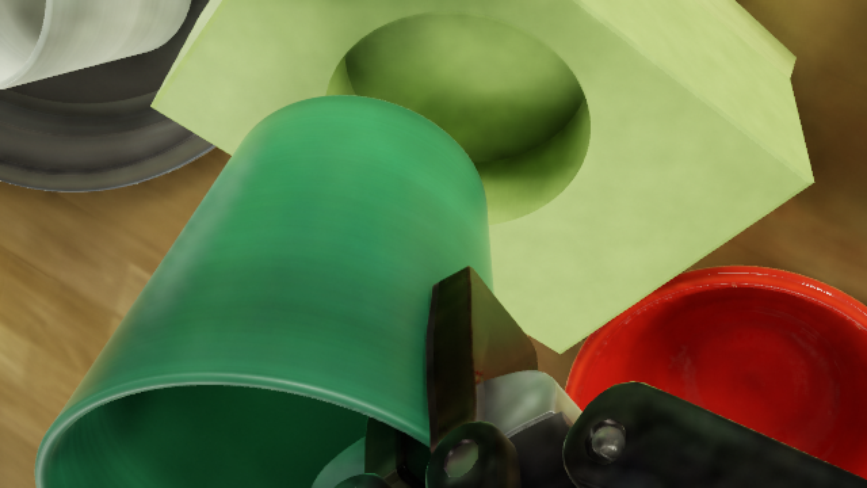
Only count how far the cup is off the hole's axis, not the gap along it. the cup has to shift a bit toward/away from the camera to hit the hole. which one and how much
toward, 4 mm

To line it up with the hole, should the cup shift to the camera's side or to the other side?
the camera's side

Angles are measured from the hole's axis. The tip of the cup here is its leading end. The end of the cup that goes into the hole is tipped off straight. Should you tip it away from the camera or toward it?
toward

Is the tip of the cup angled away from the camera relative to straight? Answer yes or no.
yes

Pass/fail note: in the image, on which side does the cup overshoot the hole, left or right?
Left

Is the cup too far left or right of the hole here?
left

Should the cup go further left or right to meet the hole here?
right
